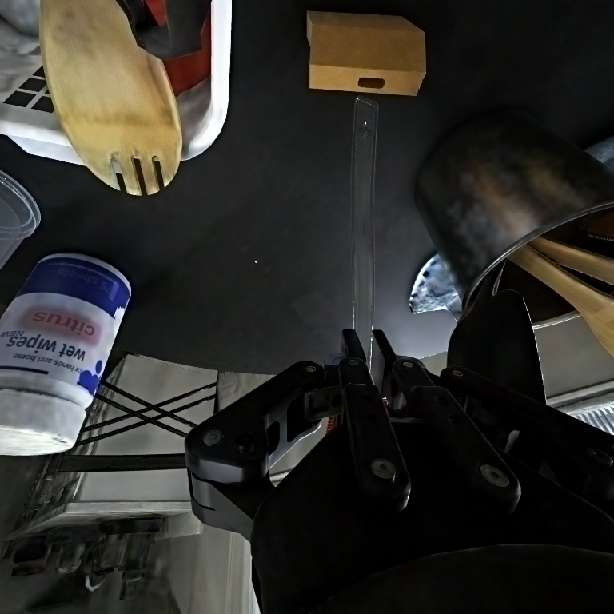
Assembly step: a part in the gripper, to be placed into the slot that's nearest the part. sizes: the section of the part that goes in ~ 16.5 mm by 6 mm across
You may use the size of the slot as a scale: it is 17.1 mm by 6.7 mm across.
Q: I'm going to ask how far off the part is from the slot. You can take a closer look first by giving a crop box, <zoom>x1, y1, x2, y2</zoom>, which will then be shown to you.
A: <zoom>300, 60, 420, 180</zoom>
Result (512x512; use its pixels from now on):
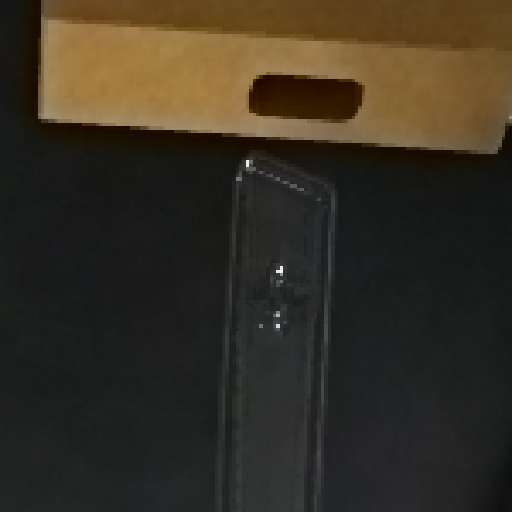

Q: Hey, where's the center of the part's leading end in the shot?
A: [286, 173]

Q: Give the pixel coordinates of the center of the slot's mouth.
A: [305, 98]

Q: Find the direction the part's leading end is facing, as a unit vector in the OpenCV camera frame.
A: [0.06, -0.99, 0.12]

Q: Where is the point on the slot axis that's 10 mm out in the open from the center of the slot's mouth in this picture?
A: [304, 154]

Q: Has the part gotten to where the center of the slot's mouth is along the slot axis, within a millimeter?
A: no

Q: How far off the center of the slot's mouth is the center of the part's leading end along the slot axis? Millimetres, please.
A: 12.9 mm

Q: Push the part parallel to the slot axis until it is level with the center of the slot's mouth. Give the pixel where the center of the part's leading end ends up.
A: [288, 102]

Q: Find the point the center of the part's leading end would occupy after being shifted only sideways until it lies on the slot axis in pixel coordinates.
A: [304, 170]

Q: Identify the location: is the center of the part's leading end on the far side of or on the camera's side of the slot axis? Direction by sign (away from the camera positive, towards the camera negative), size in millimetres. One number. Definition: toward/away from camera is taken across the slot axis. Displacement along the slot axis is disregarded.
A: 0.2

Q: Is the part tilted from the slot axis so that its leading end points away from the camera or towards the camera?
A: towards

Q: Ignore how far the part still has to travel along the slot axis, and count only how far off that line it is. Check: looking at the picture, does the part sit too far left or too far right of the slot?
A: Too far left

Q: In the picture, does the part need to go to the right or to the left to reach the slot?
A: It needs to go to the right.

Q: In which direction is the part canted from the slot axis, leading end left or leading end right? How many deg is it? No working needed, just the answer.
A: right, 1 degree

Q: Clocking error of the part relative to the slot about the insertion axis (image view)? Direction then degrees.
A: CW 22 deg

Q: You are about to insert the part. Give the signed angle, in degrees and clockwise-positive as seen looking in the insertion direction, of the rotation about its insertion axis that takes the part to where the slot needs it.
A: -22°

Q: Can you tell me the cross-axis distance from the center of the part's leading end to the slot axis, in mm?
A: 2.5 mm

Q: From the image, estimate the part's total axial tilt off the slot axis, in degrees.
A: 5 degrees
